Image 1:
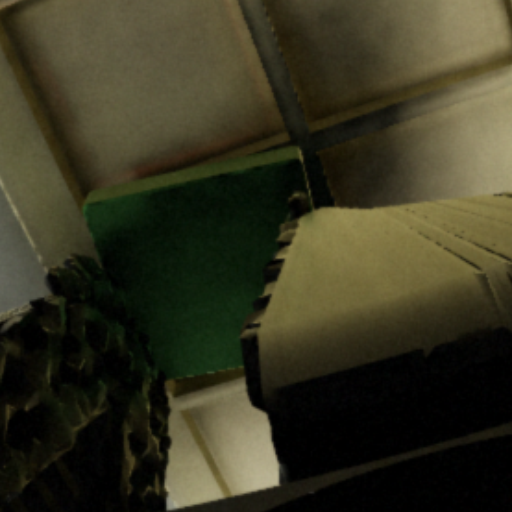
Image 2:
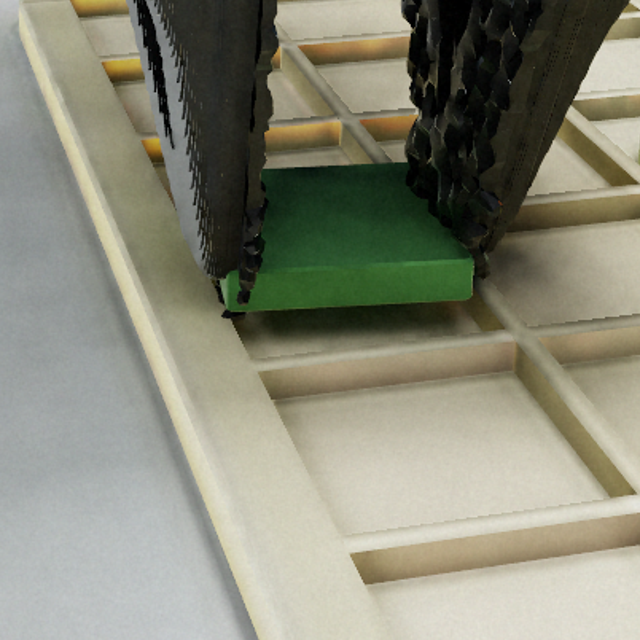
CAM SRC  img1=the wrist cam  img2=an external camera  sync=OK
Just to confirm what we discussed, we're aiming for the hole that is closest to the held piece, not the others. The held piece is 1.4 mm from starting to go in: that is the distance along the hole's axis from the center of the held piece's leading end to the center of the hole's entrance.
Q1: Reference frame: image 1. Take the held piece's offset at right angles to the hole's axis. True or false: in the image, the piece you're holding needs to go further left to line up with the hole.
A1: False
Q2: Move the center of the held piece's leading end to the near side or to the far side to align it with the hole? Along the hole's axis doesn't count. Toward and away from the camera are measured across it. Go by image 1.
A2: Far side
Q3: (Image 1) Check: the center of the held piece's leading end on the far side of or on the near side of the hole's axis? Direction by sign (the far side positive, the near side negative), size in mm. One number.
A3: -4
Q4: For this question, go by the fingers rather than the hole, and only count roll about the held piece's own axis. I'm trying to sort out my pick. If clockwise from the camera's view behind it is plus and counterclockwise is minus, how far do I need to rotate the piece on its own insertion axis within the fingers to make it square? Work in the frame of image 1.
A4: -5°
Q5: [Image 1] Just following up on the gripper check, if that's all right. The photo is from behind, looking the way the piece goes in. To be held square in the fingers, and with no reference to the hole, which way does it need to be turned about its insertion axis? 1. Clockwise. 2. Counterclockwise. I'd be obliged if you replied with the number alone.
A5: 2
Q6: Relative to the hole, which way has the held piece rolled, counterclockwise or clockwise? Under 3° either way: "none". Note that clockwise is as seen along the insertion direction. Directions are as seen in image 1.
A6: Clockwise
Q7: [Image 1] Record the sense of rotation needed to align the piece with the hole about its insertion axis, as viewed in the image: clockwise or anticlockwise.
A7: anticlockwise
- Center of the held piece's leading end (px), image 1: (217, 262)
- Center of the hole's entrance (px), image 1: (230, 288)
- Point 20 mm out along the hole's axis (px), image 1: (227, 380)
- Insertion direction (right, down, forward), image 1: [0.04, -0.47, 0.88]
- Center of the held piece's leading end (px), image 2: (328, 251)
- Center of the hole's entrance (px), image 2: (340, 282)
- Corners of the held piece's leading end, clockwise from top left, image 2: (200, 208), (417, 197), (473, 300), (226, 313)
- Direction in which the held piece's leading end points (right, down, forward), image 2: [0.02, 0.93, 0.37]
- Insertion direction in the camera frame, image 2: [0.01, 0.93, 0.38]
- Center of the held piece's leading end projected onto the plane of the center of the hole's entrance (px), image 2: (328, 262)
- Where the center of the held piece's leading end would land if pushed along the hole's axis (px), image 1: (218, 257)
